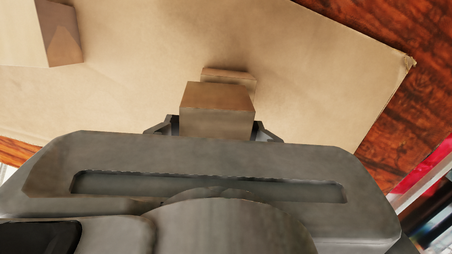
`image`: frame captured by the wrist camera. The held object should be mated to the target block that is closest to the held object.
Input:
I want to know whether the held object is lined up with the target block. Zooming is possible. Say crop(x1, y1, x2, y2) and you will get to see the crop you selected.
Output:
crop(150, 20, 300, 170)
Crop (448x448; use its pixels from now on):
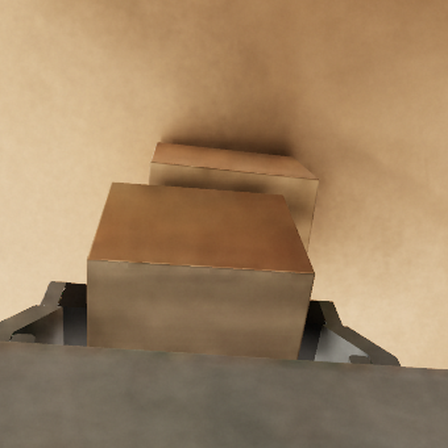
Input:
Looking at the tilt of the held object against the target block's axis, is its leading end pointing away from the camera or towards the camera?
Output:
towards
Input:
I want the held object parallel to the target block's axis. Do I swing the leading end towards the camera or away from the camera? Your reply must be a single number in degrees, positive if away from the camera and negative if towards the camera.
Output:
9
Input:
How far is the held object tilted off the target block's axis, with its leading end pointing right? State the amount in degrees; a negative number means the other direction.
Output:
1
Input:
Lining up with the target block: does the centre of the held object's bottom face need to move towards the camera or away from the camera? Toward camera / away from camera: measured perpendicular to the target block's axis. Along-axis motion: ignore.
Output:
towards
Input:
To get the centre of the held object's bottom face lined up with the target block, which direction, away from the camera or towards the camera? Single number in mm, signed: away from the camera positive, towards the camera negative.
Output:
-3
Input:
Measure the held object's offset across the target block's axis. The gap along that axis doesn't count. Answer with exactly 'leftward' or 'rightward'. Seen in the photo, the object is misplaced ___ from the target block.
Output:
leftward
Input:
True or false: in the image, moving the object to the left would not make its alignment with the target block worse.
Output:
False
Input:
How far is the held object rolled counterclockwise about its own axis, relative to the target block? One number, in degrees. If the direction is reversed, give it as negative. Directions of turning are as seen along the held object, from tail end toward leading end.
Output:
1
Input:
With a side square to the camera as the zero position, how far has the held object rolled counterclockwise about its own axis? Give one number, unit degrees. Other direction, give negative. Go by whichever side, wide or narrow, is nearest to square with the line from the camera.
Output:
-6
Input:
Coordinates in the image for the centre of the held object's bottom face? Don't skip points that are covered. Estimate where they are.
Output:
[191, 266]
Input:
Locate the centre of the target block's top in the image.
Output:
[226, 250]
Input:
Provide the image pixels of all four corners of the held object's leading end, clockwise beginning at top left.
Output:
[111, 179], [283, 194], [259, 340], [108, 330]
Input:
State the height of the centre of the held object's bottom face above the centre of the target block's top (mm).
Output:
5
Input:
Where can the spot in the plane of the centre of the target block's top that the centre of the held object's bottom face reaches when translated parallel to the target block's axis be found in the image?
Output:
[191, 262]
